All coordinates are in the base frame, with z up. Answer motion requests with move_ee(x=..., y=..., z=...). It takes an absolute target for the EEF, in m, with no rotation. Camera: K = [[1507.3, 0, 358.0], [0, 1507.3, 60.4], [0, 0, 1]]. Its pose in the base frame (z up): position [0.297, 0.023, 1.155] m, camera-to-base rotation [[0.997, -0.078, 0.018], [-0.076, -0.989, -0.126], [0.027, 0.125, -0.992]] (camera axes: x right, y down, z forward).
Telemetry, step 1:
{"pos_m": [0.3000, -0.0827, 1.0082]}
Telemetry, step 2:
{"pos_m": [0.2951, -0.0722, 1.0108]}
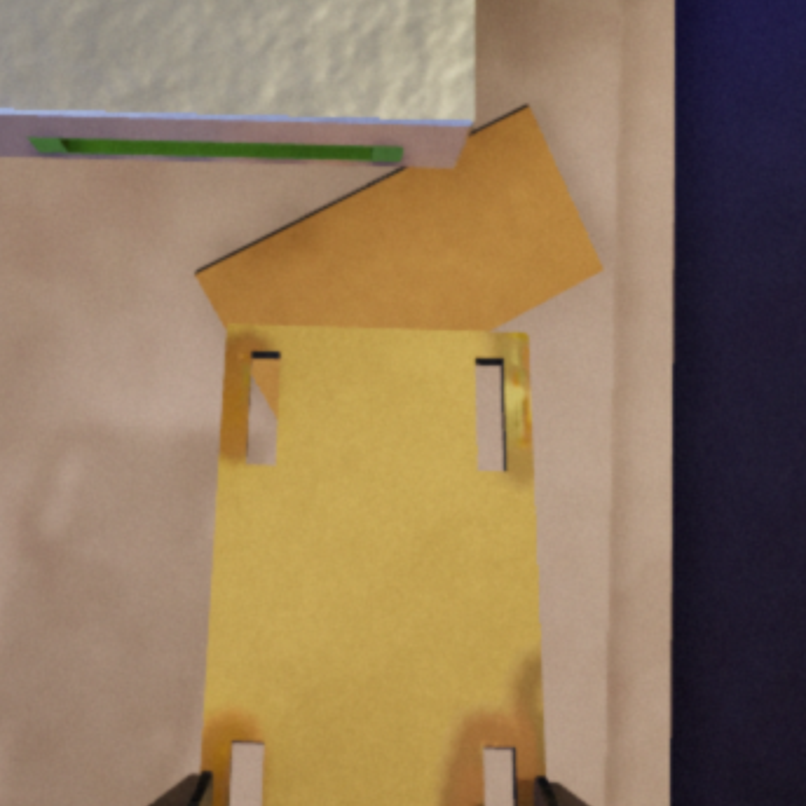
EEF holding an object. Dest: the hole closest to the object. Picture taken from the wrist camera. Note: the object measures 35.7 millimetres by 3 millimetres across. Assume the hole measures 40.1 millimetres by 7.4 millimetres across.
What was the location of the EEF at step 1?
[0.3000, -0.0827, 1.0082]
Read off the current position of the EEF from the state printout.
[0.2951, -0.0722, 1.0108]
